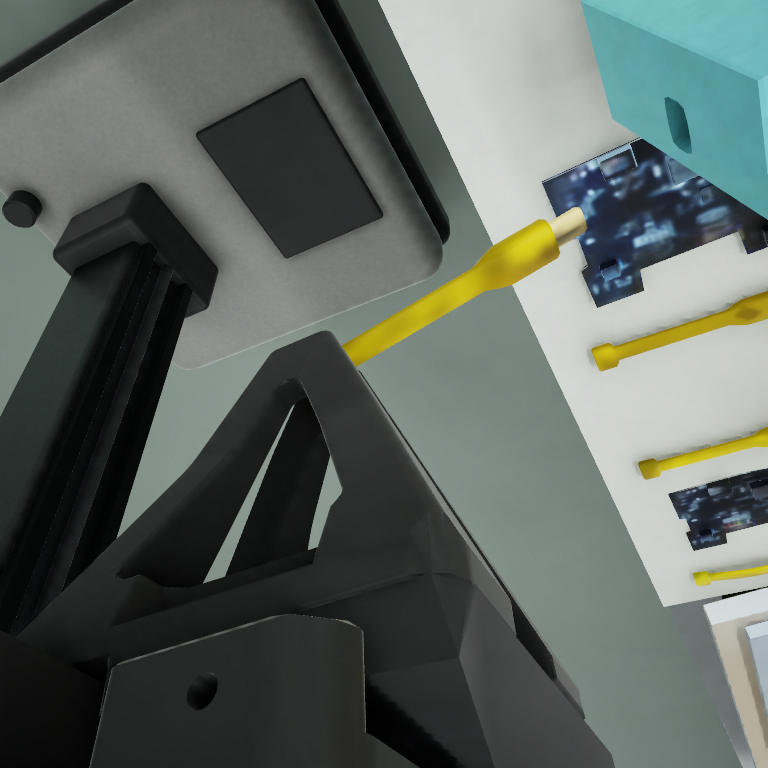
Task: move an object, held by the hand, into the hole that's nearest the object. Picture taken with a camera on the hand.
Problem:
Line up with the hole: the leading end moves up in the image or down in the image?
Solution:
up

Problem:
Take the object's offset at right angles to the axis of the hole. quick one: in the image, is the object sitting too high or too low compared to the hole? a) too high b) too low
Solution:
b

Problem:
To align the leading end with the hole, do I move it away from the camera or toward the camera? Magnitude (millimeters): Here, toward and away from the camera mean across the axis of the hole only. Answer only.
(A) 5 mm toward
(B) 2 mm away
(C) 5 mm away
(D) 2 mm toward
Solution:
A

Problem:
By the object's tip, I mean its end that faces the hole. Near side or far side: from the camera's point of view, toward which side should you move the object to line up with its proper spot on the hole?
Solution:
Near side

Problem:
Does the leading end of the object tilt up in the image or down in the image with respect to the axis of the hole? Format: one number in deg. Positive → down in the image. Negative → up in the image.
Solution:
+1

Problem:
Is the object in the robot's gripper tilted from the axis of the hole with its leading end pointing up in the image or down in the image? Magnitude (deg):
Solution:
down, 1 degree
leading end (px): (583, 217)
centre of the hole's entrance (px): (678, 126)
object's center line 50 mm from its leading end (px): (369, 344)
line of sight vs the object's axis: 77 degrees
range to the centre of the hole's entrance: 15.5 cm
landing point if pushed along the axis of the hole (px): (683, 156)
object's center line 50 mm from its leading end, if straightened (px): (371, 348)
